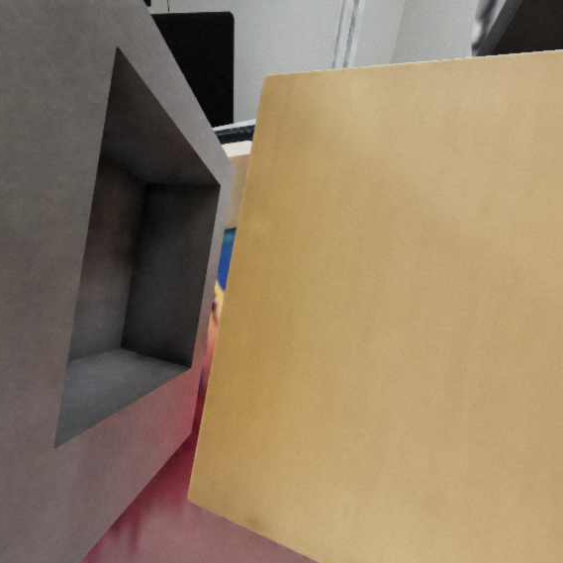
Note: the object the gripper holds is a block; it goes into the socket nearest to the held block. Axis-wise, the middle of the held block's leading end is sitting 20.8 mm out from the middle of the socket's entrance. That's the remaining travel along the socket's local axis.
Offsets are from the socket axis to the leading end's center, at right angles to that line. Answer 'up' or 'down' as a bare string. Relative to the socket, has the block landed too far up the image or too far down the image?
down
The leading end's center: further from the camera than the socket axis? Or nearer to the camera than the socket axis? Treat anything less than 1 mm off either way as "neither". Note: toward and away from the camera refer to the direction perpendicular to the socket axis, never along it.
further
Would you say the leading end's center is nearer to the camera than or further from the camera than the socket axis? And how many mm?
further, 3.7 mm
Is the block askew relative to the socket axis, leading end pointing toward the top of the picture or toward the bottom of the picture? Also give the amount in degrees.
up, 1°
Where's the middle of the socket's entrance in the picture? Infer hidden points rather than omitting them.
(168, 268)
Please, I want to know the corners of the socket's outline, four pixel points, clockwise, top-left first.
(116, 44), (220, 185), (191, 368), (53, 449)
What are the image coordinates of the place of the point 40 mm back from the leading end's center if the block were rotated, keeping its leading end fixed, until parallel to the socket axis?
(483, 331)
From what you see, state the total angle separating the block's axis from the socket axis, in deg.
1°
